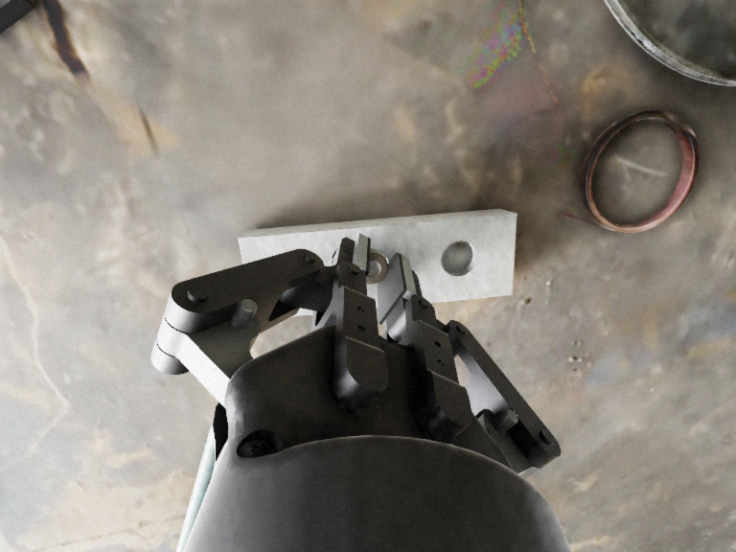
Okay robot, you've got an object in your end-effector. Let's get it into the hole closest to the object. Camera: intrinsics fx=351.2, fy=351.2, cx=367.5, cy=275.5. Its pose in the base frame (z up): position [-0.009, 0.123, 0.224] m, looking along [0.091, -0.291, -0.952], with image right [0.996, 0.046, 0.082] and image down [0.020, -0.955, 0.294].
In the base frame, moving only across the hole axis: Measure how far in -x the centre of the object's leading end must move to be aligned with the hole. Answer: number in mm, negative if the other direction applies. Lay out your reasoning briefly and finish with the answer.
Move right ≈ -0.2 mm, along [0.94, 0.35, 0.00]
Move away from the camera ≈ 2.9 mm, along [0.35, -0.94, 0.00]
x: -0.2 × 0.94 + 2.9 × 0.35 = 0.8 mm
So: -0.8
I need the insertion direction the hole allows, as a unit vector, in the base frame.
[0.00, 0.00, -1.00]
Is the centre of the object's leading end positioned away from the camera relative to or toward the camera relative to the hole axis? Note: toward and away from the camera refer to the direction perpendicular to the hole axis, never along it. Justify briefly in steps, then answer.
Leading end at [369, 263], hole at [370, 267]
Gap along the axis ≈ 2.9 mm
Pushed straight in, it lands at [369, 262]
Its miss has a component of 5.1 px toward the camera
Scale that way ≈ 1.74 px/mm
Offset = 5.1 / 1.74 = 2.9 mm
So: Toward
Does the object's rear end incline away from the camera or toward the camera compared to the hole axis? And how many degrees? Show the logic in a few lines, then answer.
If it were straight, the object would be seen about 16° from end-on
It's seen about 17° from end-on
Its rear end leans 17 - 16 = 1° away from the camera, so its leading end points toward the camera
So: 1° away
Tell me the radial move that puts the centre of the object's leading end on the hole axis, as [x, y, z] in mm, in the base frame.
[0.8, -2.8, 0.0]
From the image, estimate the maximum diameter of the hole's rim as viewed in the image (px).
37
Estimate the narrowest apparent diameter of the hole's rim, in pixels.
35
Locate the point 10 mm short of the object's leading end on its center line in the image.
[372, 268]
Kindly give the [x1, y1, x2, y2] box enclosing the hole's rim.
[352, 248, 389, 284]
